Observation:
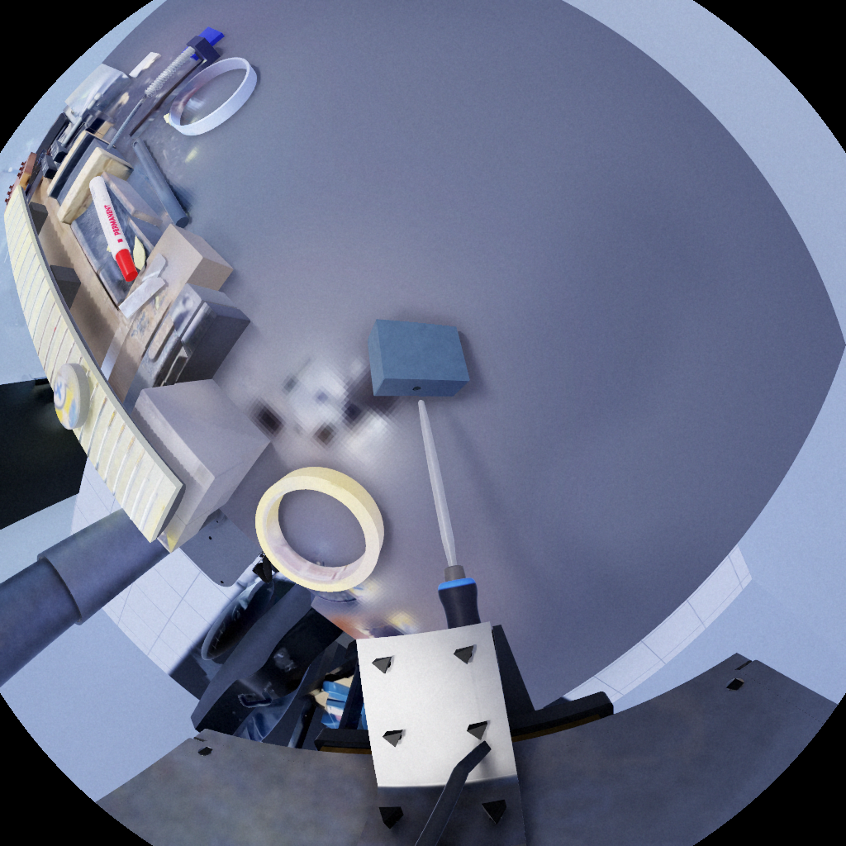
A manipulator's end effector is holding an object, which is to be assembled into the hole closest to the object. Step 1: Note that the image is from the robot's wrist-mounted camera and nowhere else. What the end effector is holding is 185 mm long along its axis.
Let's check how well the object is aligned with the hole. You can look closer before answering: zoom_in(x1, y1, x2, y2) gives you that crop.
zoom_in(370, 350, 470, 450)
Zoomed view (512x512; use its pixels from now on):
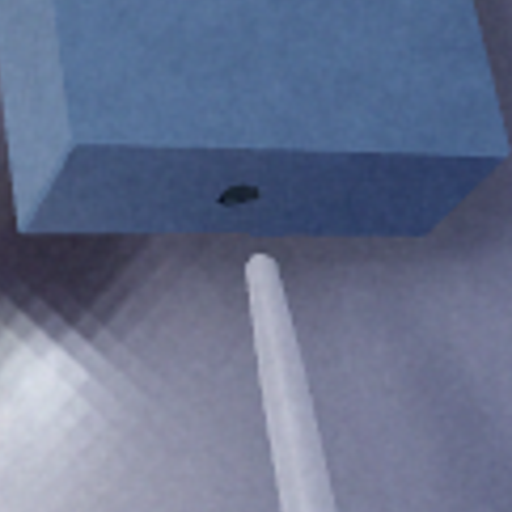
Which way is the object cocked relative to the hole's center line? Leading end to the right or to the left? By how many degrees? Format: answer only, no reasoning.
Left, 1°
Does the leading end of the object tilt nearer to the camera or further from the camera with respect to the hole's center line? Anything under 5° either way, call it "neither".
Further
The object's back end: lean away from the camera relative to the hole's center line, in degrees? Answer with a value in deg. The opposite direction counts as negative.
-10
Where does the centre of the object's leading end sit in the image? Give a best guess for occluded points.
[258, 262]
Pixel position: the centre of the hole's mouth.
[242, 195]
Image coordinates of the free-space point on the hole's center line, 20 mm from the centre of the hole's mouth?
[271, 357]
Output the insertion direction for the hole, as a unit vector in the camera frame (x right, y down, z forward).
[-0.16, -0.93, 0.32]
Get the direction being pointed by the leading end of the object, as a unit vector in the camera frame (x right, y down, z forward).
[-0.17, -0.86, 0.48]
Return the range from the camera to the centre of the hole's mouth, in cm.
20.3 cm
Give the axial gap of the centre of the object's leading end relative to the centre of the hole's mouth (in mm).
9 mm
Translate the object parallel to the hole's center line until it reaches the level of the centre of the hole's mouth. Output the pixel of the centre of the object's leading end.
[246, 192]
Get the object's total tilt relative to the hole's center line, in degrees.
10°
